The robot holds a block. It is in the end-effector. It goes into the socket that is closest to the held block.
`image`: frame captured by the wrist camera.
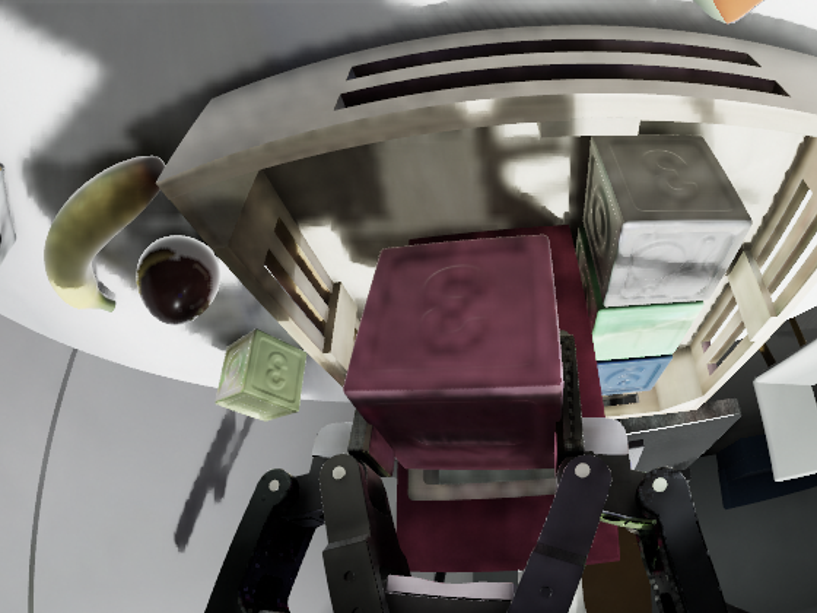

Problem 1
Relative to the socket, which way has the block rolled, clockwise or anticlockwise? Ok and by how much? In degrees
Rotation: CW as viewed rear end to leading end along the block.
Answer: 3 degrees clockwise

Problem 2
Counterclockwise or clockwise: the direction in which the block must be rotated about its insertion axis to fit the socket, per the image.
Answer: counterclockwise

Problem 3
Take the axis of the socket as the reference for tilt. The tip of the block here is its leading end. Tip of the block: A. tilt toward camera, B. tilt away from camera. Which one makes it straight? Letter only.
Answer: B

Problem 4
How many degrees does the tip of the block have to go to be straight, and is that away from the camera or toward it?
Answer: 10°, away from the camera

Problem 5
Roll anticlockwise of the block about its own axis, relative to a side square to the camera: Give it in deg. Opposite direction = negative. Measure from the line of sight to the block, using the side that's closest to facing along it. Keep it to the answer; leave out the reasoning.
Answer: -16
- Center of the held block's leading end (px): (482, 402)
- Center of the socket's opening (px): (493, 411)
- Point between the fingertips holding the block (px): (471, 348)
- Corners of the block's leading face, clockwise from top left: (421, 347), (550, 341), (557, 469), (403, 470)
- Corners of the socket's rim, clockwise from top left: (425, 353), (555, 343), (570, 476), (423, 484)
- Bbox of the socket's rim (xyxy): [423, 343, 570, 484]
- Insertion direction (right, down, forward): [0.13, 0.46, 0.88]
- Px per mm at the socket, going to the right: 2.5
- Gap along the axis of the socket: 12.8 mm
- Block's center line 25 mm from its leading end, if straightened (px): (474, 376)
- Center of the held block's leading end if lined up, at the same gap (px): (491, 401)
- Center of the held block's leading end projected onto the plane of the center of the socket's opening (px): (485, 413)
